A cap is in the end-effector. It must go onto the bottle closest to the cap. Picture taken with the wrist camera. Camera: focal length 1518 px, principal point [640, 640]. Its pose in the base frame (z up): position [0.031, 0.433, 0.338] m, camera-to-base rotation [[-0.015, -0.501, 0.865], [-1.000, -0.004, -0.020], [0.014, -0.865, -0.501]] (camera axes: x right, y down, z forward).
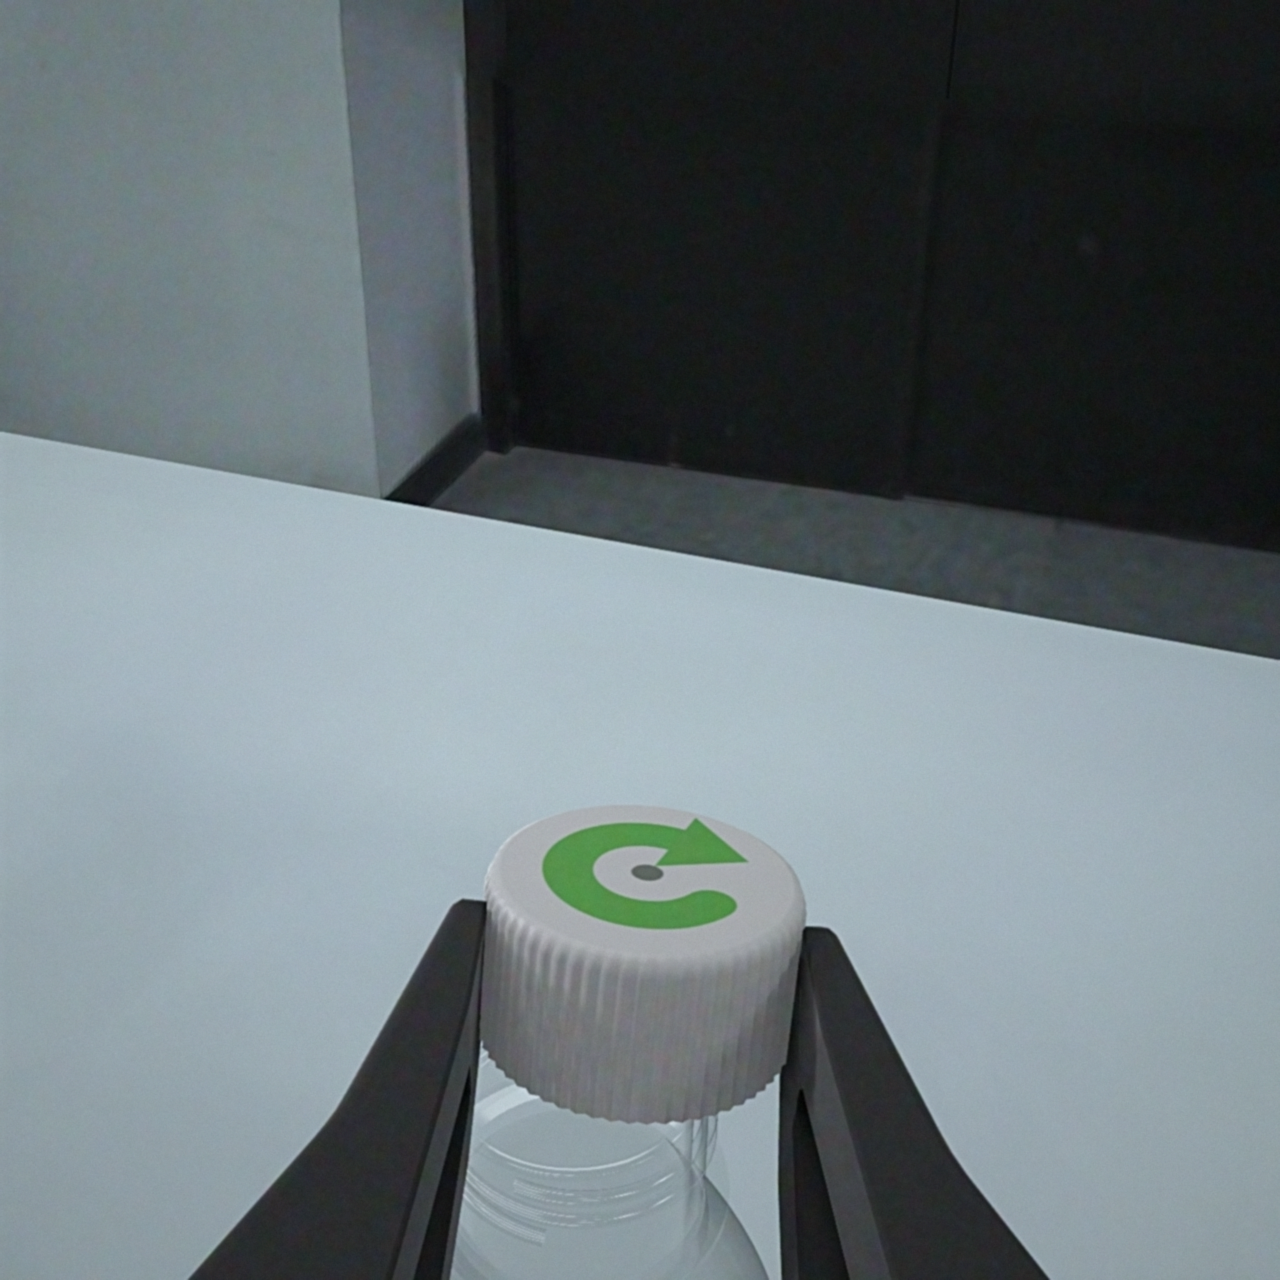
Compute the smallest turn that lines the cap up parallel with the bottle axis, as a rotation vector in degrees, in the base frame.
[-4, -9, 0]
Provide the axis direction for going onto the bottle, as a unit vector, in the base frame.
[0.00, 0.00, -1.00]
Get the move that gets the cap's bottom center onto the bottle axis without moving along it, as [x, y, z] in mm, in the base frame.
[-1.6, 5.8, 0.0]
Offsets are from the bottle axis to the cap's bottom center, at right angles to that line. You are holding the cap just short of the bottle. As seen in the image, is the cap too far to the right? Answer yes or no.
Yes
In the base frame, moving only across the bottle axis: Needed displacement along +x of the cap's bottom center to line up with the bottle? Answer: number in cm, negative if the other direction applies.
-0.16
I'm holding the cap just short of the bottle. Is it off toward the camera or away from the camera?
It's off away from the camera.
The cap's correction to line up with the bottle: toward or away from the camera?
Toward
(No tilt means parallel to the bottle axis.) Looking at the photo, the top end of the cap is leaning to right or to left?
right
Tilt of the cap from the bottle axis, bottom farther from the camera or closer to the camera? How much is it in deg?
Closer, 9°
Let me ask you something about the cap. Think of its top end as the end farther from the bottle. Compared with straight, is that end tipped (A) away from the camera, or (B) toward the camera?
A
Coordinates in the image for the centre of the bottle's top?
[574, 1068]
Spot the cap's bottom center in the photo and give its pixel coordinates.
[633, 1021]
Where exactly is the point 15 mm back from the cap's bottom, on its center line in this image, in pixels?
[646, 890]
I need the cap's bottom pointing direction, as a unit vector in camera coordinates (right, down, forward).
[-0.08, 0.93, 0.35]
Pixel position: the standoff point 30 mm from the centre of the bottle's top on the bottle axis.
[572, 829]
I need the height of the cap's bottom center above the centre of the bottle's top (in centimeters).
0.49 cm
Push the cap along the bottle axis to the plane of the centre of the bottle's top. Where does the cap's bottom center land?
[632, 1057]
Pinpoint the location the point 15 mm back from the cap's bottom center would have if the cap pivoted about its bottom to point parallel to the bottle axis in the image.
[634, 904]
